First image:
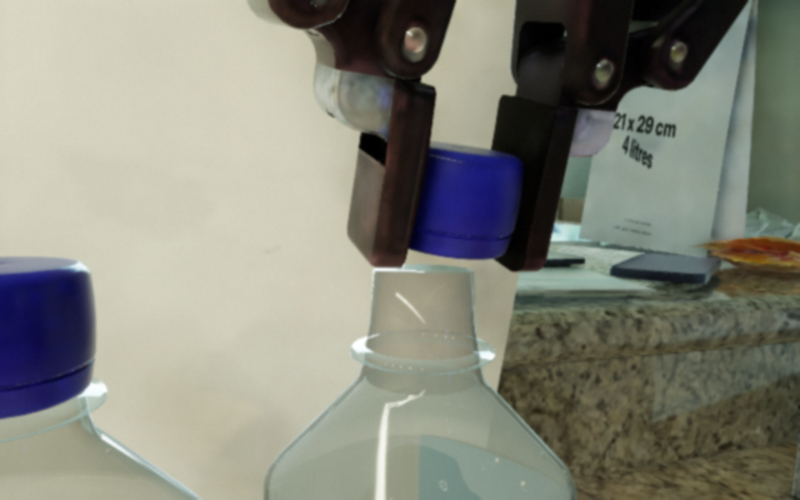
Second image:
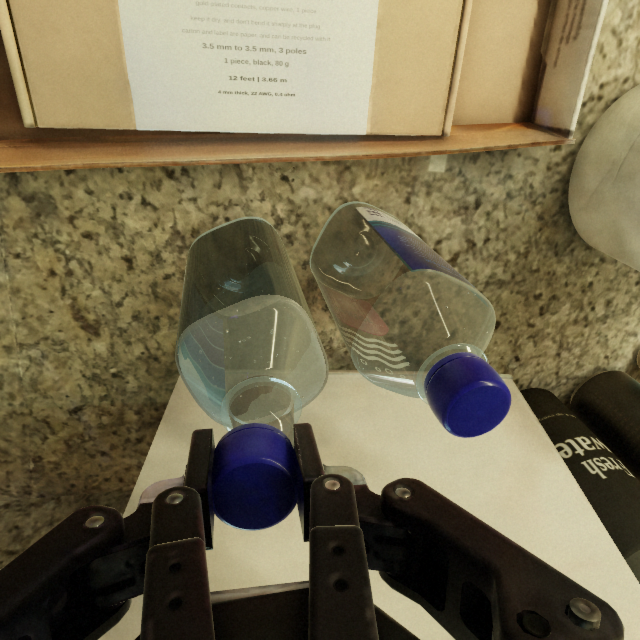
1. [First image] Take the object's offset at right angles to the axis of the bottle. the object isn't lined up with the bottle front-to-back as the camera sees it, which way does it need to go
forward, toward the camera
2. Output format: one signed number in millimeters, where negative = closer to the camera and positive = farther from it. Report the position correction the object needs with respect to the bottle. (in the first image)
-2.2
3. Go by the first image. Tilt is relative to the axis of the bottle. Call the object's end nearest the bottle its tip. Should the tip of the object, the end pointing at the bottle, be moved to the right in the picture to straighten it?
Yes
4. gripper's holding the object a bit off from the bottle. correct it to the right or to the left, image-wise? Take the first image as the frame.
to the left
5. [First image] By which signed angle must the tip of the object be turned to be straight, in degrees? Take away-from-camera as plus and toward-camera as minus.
-8°
